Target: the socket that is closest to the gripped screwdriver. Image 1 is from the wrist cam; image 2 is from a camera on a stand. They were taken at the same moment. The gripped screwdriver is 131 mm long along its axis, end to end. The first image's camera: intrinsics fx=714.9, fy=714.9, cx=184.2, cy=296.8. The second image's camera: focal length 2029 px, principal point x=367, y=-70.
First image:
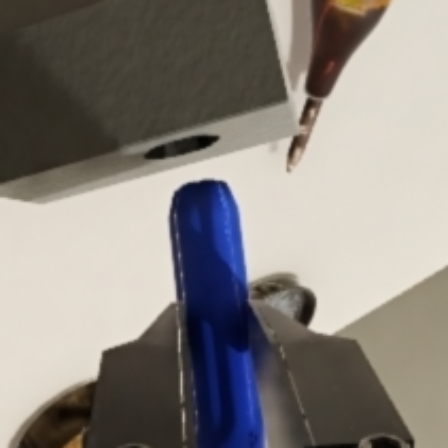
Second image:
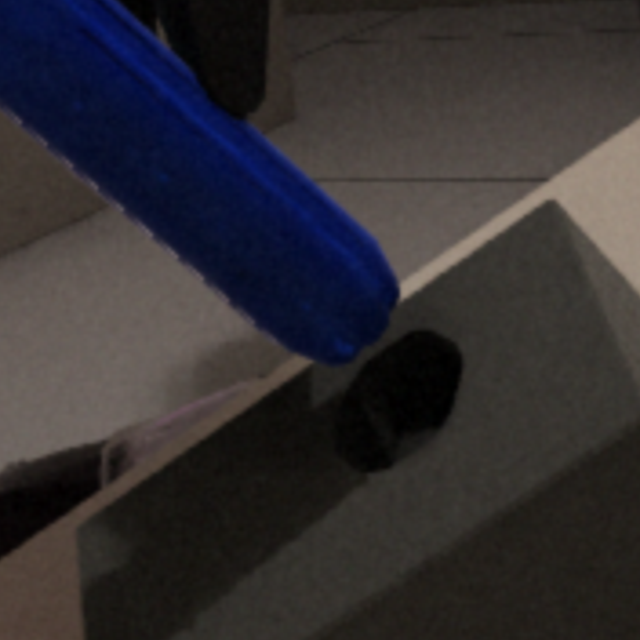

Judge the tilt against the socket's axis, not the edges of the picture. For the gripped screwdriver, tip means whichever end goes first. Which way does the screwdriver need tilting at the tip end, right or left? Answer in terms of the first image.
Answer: Left
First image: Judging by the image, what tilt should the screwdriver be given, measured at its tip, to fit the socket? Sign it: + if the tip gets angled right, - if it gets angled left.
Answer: -6.3°
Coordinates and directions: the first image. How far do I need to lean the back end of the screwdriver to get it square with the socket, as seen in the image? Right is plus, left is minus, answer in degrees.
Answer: 6.3°
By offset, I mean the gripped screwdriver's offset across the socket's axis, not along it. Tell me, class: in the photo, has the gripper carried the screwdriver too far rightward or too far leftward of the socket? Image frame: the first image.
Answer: It has carried it too far rightward.
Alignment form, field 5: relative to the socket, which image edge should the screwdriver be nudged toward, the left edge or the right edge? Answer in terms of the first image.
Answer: Left edge
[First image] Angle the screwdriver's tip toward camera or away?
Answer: toward
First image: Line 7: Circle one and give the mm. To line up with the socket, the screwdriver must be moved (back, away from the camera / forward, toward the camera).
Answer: Back, away from the camera, 2.3 mm
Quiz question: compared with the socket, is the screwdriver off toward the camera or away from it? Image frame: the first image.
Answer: Toward it
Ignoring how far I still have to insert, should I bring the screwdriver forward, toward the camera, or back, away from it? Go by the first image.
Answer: I should bring it back.
